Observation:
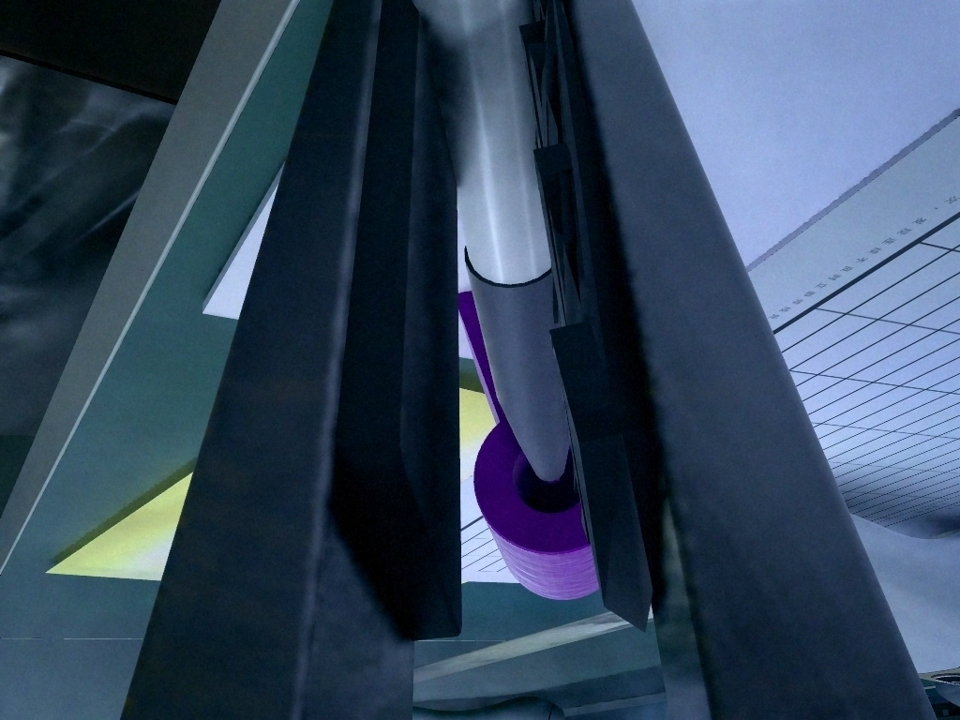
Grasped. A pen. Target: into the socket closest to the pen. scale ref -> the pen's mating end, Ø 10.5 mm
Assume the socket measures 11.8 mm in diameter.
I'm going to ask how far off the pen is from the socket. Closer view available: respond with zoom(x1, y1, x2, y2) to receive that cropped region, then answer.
zoom(450, 290, 690, 530)
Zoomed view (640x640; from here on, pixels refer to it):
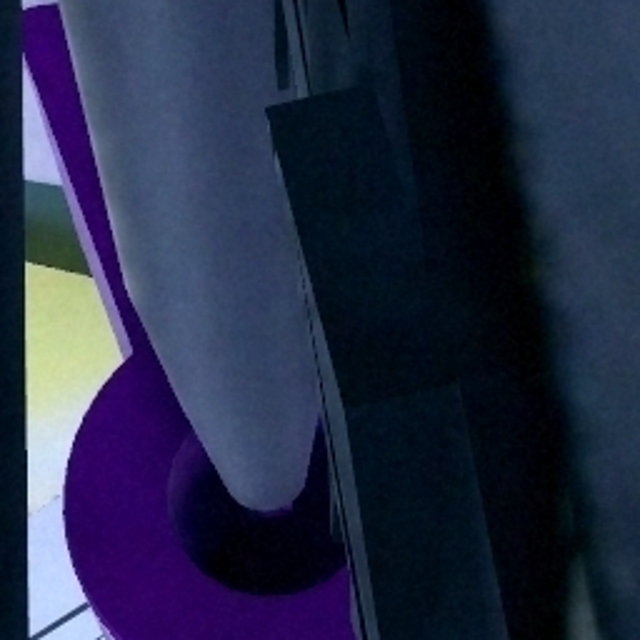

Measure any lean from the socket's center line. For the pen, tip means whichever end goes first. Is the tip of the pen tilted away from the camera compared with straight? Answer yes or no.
no

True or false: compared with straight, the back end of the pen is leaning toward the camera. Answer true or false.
false
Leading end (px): [265, 476]
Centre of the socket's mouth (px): [270, 493]
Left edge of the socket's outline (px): [166, 511]
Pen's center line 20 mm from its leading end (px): [234, 284]
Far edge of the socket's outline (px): [252, 395]
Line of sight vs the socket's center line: 17°
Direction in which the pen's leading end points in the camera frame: [0.14, 0.57, 0.81]
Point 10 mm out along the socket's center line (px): [260, 439]
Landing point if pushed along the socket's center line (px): [268, 490]
